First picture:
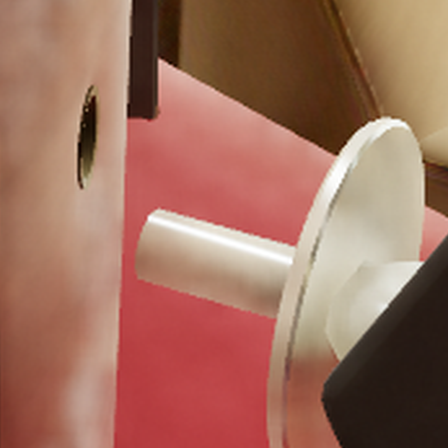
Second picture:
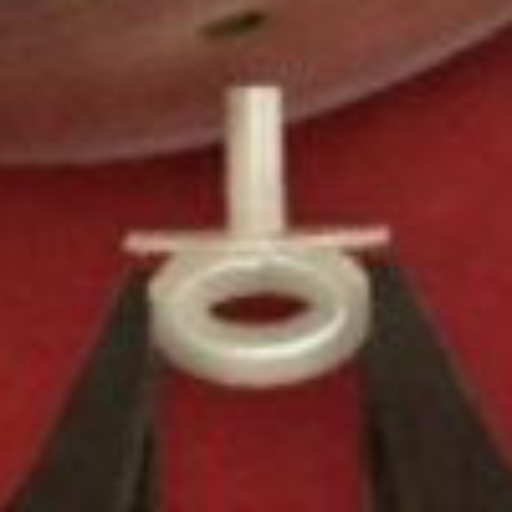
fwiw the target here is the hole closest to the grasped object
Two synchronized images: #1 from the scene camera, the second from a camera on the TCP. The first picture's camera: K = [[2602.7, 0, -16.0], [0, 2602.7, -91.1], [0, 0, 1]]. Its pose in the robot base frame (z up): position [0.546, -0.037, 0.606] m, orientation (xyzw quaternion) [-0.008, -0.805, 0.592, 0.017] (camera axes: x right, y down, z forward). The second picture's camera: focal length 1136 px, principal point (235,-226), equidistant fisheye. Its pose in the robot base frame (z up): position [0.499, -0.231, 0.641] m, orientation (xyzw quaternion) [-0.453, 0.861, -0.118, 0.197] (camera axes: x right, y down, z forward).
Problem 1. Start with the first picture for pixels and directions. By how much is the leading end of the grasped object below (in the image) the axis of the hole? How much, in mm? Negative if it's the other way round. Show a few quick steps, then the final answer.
Leading end at (150,244), hole at (91,137)
Gap along the axis ≈ 5.1 mm
Pushed straight in, it lands at (84,237)
Its miss has a component of 100.1 px toward the bottom of the picture
Scale that way ≈ 13.32 px/mm
Offset = 100.1 / 13.32 = 7.5 mm
=> 7.5

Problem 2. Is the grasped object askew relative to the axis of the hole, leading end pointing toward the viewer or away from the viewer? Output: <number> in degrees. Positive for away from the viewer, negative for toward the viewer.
14

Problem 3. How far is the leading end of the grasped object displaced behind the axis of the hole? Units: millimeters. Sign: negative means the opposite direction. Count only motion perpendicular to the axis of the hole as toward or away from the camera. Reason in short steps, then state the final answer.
The first picture: leading end at (150,244), hole at (91,137)
The second picture: leading end at (252,89), hole at (235,27)
Let g be the gap along the axis, d the offset away from the first picture's camera, and s the offset downward in the first picture
s ≈ 7.5 mm
In the first picture it looks 5.2 mm out along the axis: 0.99 g + 0.15 d = 5.2
In the second picture it looks -0.3 mm across the axis (right is positive): 0.97 d - 0.24 s = -0.3
Solving: g = 5.0 mm, d = 1.5 mm
=> 1.5

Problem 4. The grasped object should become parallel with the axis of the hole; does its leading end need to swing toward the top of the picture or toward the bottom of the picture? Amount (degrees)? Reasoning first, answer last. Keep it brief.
Leading end at (150,244)
10 mm back along its center line: (273,279)
If it were straight, that would be at (283,259)
The difference has a component of 20.8 px toward the bottom of the picture
At about 13.61 px/mm, that's 20.8 / 13.61 = 1.5 mm
Its tail end leans asin(1.5 / 10) = 9° that way, so its leading end points toward the top of the picture
=> down, 9°

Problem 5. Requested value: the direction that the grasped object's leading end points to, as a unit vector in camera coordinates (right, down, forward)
[-0.87, -0.20, 0.44]

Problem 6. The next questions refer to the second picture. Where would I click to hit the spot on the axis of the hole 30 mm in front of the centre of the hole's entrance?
(329,315)

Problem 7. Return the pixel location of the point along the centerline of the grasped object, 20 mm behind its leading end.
(258,277)

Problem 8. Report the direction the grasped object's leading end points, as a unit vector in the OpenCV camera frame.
[-0.03, -0.93, 0.36]

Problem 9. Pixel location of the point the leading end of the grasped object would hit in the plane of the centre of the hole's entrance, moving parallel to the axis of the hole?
(237,44)
